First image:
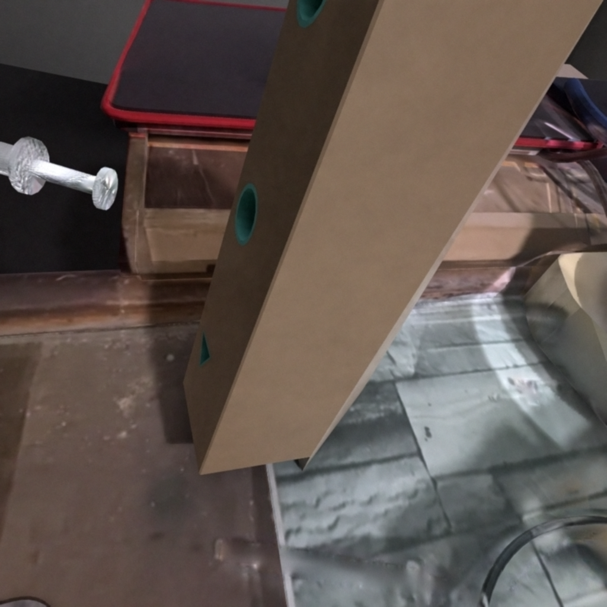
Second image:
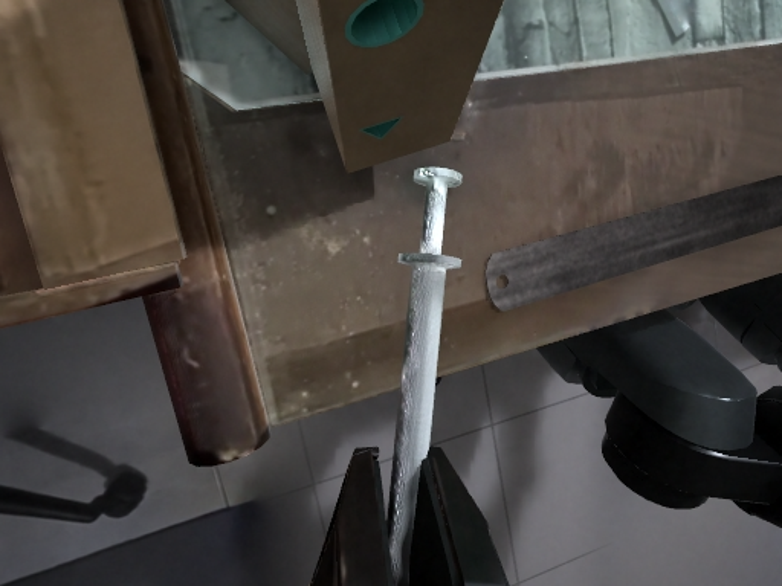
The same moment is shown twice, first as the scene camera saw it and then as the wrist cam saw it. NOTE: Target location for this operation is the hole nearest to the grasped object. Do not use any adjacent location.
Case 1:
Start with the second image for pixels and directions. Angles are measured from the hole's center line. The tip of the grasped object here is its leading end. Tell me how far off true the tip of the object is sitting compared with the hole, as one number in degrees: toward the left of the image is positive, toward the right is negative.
-24°
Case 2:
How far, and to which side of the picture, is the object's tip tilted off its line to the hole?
24° to the right
